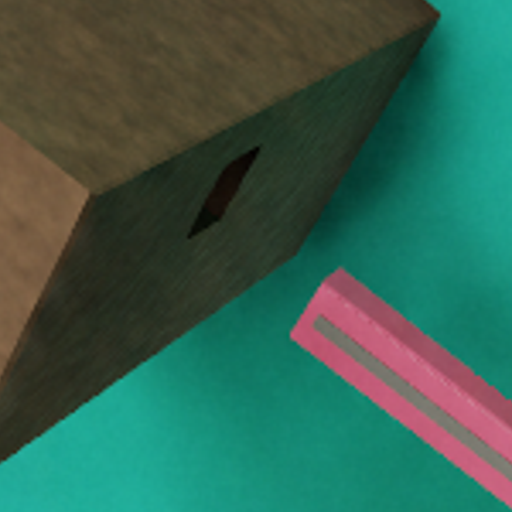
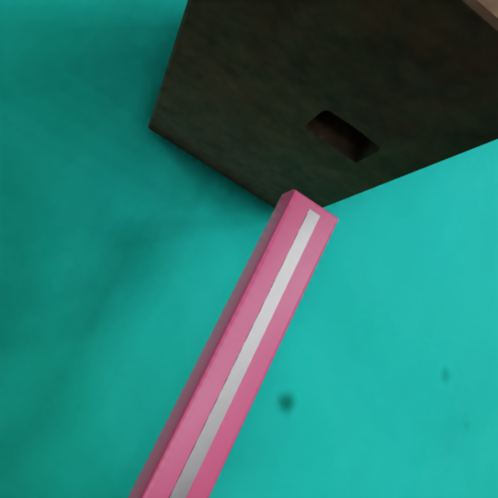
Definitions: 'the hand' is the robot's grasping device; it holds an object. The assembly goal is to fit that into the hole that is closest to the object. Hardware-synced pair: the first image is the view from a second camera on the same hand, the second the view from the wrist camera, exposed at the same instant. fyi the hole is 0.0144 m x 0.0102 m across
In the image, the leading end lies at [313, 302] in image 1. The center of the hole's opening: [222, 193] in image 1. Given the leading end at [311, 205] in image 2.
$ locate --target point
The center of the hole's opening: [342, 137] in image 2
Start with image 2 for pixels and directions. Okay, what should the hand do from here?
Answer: Shift the object 5 mm away from the camera. Then slide it straight in.
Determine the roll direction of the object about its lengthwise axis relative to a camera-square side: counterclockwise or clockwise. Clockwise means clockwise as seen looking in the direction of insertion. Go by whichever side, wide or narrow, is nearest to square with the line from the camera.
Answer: Clockwise
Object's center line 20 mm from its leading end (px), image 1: [431, 394]
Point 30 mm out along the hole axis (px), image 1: [397, 333]
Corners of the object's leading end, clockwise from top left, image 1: [320, 282], [340, 267], [306, 321], [286, 337]
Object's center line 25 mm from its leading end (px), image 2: [252, 327]
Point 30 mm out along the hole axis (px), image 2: [280, 262]
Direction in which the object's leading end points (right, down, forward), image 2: [0.44, -0.87, 0.24]
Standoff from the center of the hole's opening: 19 mm
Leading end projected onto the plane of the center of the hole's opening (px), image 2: [350, 125]
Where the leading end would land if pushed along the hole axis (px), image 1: [199, 211]
